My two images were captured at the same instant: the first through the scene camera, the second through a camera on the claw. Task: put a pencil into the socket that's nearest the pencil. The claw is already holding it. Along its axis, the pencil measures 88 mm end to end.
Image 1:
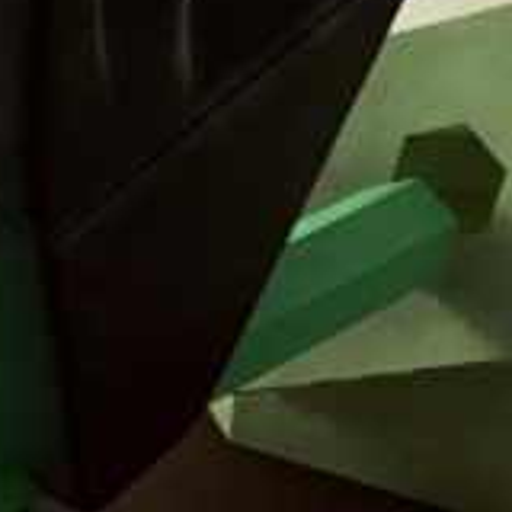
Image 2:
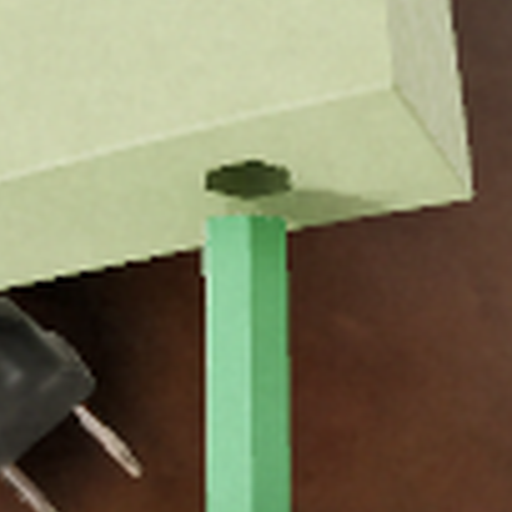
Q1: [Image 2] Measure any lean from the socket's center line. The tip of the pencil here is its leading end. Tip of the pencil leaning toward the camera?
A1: Yes
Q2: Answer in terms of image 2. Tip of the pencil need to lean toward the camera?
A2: No
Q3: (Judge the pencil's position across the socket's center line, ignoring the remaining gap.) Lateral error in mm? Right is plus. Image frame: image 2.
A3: -0.6 mm
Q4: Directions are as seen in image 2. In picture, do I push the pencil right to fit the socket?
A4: Yes
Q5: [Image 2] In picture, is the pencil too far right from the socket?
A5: No
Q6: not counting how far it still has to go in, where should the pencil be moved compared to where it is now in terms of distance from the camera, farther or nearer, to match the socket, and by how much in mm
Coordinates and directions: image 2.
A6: nearer, 3.3 mm
